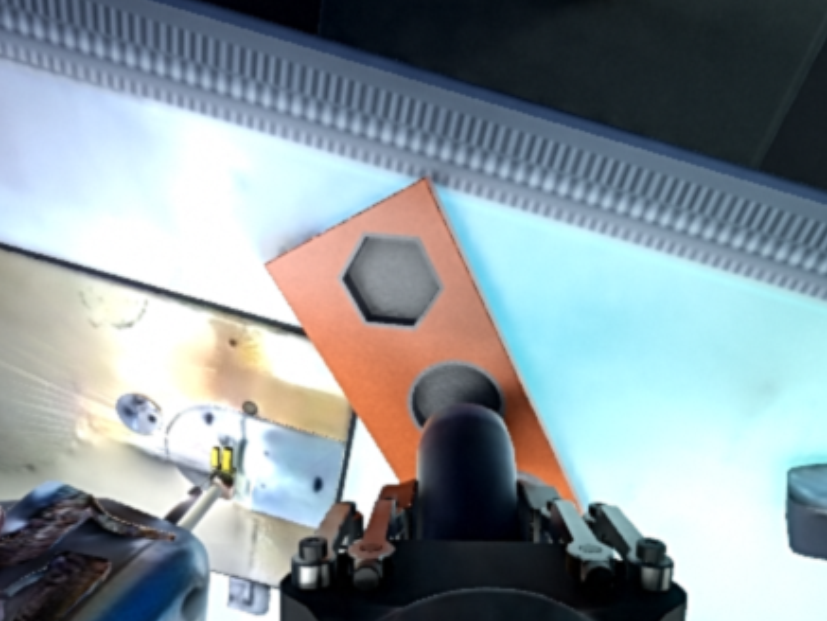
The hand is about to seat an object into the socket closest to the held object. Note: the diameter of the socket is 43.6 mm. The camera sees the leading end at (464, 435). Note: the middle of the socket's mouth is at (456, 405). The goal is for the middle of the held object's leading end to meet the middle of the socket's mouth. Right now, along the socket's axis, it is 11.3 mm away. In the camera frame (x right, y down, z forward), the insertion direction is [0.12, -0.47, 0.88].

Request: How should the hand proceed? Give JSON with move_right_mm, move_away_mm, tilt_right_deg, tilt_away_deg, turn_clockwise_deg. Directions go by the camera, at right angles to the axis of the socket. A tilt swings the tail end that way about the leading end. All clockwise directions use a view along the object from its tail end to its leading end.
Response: {"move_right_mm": -6.5, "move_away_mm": -8.6, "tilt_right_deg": -8, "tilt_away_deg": -9, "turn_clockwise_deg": 0}
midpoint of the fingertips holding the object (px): (465, 484)
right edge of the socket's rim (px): (500, 414)
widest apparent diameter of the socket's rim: 90 px
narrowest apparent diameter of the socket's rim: 78 px
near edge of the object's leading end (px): (472, 401)
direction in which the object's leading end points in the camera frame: [0.00, -0.61, 0.79]
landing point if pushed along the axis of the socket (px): (466, 423)
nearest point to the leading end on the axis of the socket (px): (453, 417)
